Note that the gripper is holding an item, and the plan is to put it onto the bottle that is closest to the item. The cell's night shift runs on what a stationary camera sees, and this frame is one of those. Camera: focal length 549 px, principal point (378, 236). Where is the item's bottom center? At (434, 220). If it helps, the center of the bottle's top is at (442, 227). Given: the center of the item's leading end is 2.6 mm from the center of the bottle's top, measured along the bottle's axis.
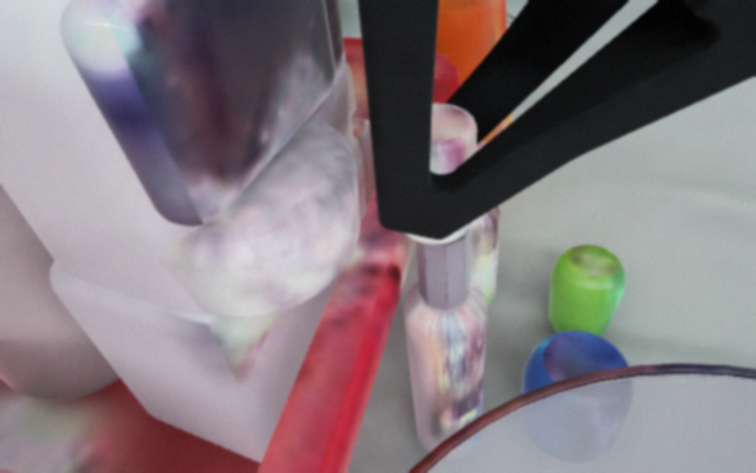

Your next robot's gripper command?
Move the item 2 mm right. Then guide it straight on.
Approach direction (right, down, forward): [0.10, 0.72, 0.69]
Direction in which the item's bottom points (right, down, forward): [0.07, 0.72, 0.69]
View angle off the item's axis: 48°
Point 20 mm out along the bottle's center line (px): (440, 156)
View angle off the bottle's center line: 47°
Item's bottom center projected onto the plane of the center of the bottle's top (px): (435, 229)
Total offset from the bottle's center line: 2 mm
